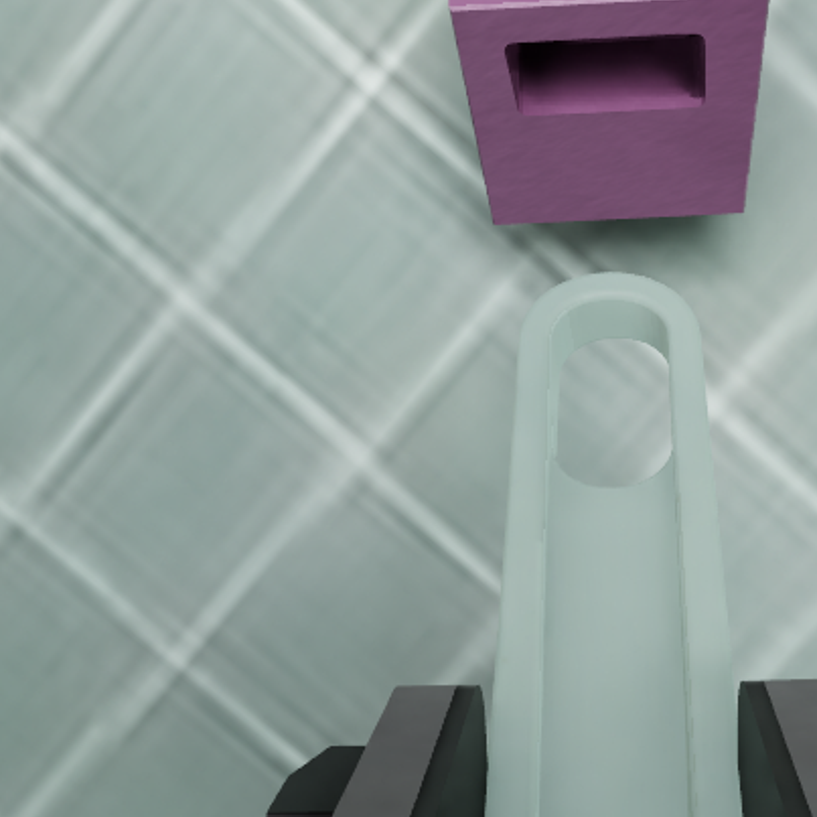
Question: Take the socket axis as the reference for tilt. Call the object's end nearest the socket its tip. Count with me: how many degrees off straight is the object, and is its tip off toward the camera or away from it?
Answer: 10 degrees, away from the camera.
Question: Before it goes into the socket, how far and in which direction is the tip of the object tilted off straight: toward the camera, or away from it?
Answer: 10° away from the camera
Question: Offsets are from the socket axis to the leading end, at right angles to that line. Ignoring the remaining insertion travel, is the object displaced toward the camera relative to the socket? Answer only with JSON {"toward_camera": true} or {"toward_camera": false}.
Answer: {"toward_camera": false}
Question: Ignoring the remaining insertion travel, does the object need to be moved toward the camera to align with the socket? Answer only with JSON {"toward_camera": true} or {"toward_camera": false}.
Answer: {"toward_camera": true}
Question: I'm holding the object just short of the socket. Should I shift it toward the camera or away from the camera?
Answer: I should shift it toward the camera.
